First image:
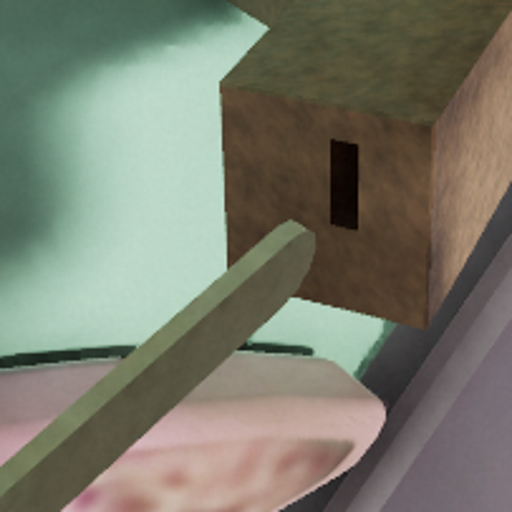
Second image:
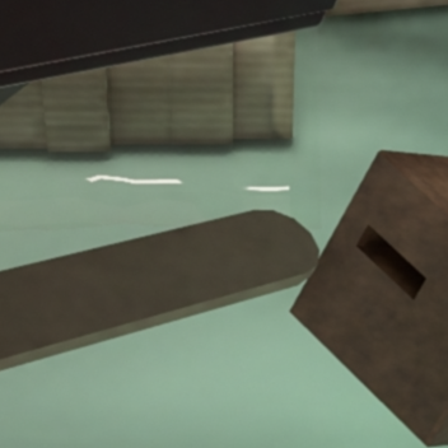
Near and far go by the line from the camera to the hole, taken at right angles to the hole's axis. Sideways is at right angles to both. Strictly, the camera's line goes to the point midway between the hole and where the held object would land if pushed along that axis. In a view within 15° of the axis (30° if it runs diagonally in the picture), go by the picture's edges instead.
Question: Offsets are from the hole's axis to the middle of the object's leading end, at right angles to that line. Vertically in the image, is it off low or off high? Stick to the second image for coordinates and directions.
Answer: High
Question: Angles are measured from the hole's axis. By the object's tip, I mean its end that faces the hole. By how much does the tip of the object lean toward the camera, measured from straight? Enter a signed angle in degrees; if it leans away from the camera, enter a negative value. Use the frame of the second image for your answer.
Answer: 5°
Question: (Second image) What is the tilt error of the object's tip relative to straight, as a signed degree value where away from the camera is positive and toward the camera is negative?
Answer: -5°
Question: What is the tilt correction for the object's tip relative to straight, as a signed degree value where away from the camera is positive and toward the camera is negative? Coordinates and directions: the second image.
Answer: +5°
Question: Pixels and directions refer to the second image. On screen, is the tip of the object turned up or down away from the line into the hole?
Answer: up
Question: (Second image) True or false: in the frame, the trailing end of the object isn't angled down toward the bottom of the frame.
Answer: False
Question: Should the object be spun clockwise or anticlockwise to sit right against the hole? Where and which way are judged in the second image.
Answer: anticlockwise
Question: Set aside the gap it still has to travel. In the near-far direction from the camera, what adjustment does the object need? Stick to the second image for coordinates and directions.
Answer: Move it nearer the camera.
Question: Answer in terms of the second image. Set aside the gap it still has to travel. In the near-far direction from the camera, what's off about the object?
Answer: It's too far from the camera.
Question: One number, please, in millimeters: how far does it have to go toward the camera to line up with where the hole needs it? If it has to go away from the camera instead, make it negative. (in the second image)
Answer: +0.7 mm
